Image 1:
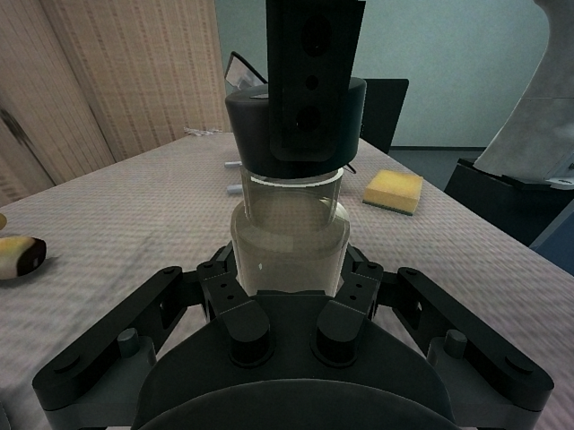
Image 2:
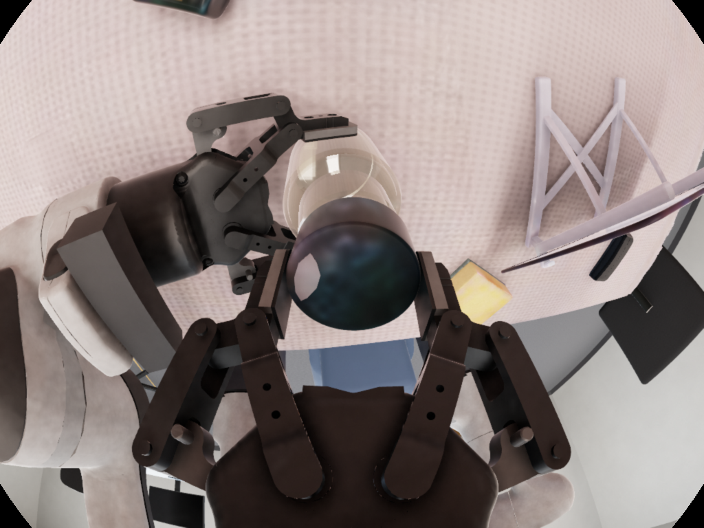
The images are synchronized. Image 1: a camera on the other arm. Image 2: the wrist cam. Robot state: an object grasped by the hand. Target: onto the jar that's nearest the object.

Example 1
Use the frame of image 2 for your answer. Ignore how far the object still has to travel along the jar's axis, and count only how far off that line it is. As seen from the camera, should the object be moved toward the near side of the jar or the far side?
near
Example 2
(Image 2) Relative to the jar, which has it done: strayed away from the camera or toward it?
away
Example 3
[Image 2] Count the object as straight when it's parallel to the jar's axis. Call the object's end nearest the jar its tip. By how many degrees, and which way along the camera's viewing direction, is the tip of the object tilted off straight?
8° away from the camera
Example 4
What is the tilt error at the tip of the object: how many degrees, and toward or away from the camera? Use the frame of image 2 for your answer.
8° away from the camera
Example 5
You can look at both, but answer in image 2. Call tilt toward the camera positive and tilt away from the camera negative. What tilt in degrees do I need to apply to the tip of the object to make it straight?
+8°
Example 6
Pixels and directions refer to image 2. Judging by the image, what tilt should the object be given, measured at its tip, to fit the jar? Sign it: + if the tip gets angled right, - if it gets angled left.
-7°
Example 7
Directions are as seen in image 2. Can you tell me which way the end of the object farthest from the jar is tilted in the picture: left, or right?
Left
